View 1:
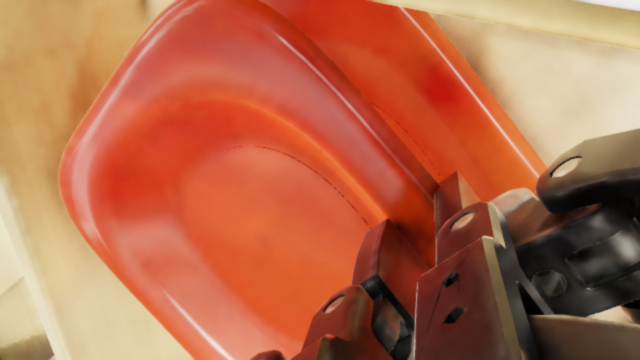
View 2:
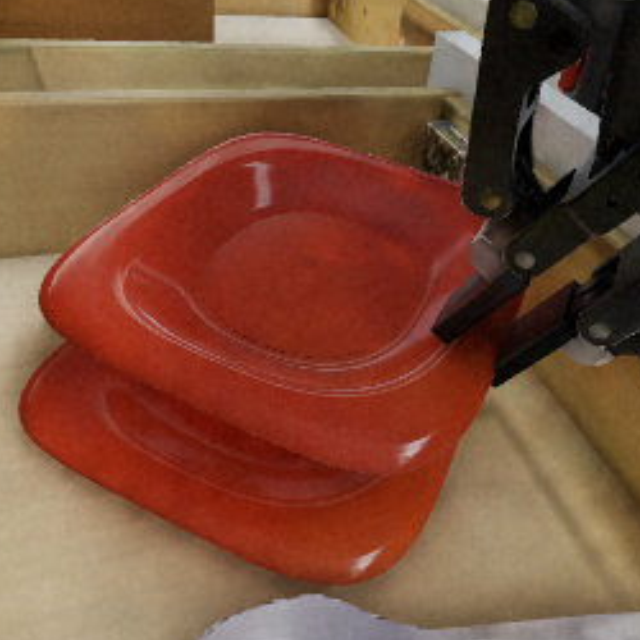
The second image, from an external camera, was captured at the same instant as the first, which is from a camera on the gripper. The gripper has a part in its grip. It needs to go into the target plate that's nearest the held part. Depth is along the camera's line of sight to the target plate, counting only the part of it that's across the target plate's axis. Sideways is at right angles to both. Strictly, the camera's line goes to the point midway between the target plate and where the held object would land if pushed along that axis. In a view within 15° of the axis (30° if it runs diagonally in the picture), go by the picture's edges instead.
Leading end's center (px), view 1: (284, 251)
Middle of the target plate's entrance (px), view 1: (335, 209)
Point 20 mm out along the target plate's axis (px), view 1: (307, 237)
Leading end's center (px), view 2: (312, 277)
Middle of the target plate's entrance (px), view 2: (280, 349)
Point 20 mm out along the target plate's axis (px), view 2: (283, 312)
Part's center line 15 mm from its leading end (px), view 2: (314, 246)
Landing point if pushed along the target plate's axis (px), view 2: (305, 353)
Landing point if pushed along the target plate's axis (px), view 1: (345, 193)
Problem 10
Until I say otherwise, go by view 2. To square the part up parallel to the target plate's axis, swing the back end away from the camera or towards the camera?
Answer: Away
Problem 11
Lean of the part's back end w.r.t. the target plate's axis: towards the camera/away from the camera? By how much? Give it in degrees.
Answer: Towards, 4 degrees
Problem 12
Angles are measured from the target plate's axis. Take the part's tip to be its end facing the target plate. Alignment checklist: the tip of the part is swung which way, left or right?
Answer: right
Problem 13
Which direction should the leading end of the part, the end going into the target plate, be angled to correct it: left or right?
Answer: left
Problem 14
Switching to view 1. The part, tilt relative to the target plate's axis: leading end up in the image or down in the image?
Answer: Up
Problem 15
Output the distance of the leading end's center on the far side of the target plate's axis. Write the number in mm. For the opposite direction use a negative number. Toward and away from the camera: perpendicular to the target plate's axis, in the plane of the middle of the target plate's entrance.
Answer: -10.0
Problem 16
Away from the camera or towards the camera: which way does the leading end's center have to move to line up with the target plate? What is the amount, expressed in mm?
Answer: Away, 10.0 mm
